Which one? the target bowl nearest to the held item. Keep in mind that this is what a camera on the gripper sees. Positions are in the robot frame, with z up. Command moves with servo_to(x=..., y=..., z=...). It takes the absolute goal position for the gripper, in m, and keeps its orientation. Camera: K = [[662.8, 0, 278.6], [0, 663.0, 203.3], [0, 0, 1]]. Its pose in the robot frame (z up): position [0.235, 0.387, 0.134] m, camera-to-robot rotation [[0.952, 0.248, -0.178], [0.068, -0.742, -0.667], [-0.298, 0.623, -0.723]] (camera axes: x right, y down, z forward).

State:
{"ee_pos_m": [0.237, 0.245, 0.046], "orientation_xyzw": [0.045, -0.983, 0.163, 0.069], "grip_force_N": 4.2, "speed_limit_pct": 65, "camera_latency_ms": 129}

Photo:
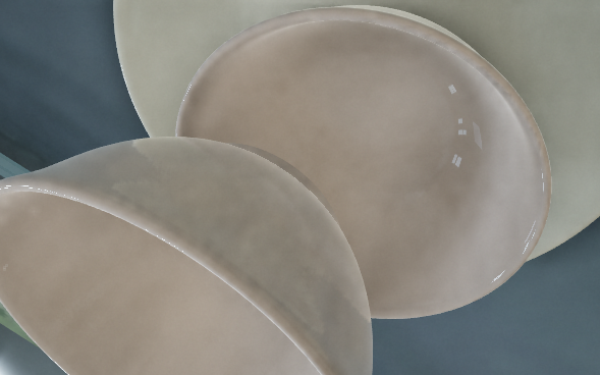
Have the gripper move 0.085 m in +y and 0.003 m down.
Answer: servo_to(x=0.237, y=0.330, z=0.043)
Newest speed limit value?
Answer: 65%
